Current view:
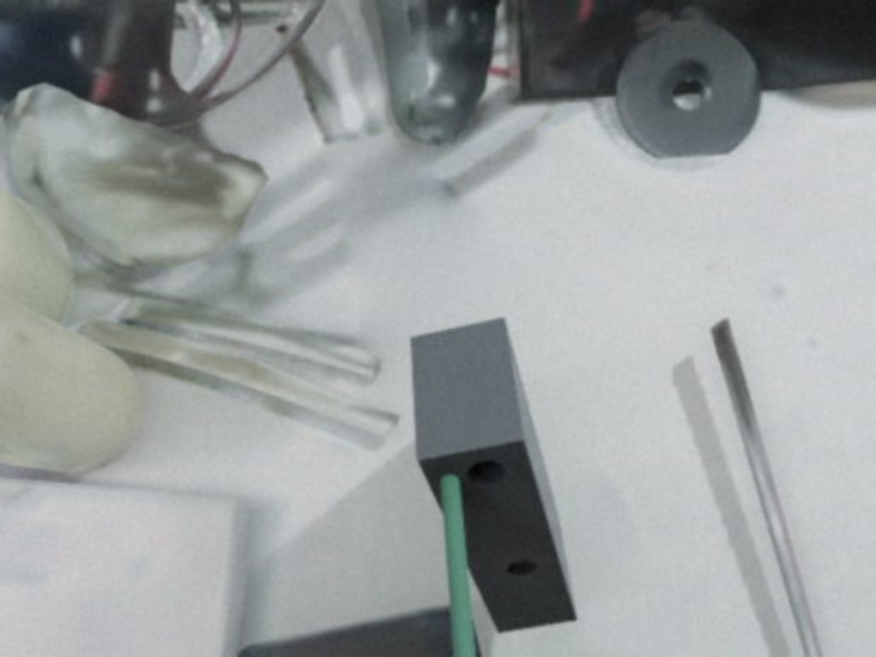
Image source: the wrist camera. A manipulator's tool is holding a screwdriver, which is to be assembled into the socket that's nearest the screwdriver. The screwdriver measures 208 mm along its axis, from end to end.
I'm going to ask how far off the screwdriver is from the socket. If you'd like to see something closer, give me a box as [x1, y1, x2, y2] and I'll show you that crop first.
[340, 430, 530, 620]
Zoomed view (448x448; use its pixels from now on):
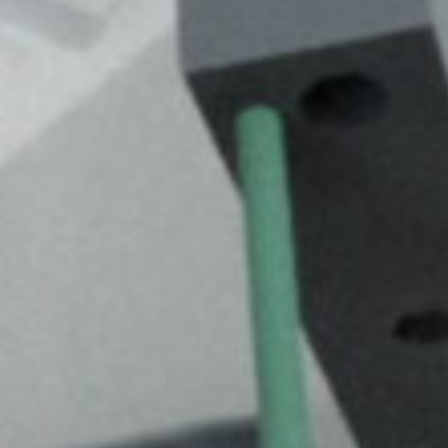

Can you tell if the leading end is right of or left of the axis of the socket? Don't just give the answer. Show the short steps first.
Leading end at (259, 119), socket at (344, 103)
Gap along the axis ≈ 0.6 mm
Pushed straight in, it lands at (258, 115)
Its miss has a component of 86.8 px left
Scale that way ≈ 9.71 px/mm
Offset = 86.8 / 9.71 = 8.9 mm
Answer: Left

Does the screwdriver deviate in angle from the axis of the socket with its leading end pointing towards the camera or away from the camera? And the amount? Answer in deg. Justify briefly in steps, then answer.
If it were straight, the screwdriver would be seen about 57° from end-on
It's seen about 57° from end-on
Its tail end leans 57 - 57 = 0°
Answer: 0°
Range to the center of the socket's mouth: 20.4 cm
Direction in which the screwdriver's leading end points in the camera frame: [-0.06, -0.73, 0.68]
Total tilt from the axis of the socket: 1°
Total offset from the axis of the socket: 9.0 mm
